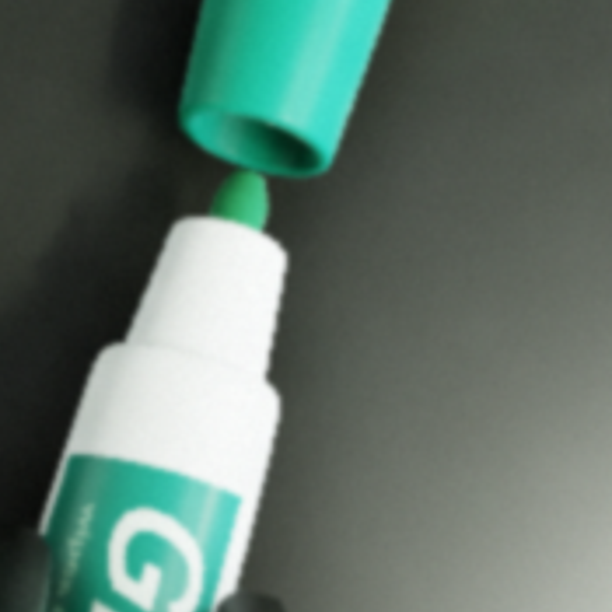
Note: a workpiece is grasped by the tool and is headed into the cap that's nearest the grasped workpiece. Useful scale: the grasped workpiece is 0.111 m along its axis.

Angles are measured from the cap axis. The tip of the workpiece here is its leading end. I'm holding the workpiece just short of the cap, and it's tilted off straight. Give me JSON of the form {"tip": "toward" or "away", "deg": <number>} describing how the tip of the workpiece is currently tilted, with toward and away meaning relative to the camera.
{"tip": "away", "deg": 5}
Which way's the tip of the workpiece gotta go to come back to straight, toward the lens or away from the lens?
Toward
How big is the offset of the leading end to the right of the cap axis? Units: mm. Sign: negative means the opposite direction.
0.4
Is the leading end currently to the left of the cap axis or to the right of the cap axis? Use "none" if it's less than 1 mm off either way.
none
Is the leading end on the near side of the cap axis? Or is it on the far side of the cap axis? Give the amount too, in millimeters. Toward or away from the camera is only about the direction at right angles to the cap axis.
near side, 2.4 mm
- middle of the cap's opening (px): (254, 143)
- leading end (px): (249, 175)
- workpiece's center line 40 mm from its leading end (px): (132, 581)
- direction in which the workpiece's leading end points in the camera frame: [0.22, -0.91, 0.34]
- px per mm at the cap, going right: 10.2
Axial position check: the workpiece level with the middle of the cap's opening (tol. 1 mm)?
no
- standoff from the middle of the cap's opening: 4.1 mm
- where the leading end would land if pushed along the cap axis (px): (260, 137)
